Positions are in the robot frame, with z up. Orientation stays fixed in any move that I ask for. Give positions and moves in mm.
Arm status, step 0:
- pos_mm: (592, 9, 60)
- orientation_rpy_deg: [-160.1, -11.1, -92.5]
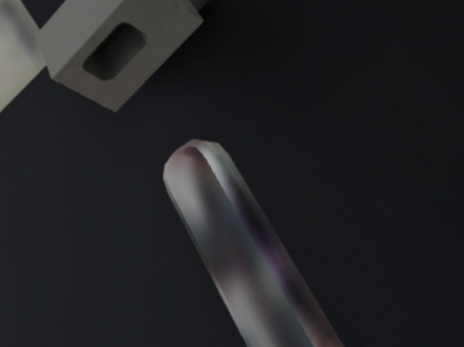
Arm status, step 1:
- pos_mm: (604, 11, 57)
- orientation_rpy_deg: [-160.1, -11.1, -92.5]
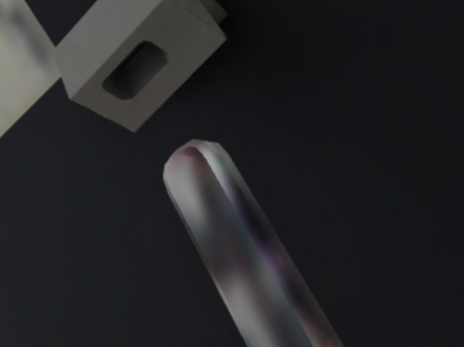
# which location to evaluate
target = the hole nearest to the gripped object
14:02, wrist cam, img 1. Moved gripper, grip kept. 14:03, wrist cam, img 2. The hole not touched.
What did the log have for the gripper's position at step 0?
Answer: (592, 9, 60)

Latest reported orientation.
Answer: [-160.1, -11.1, -92.5]
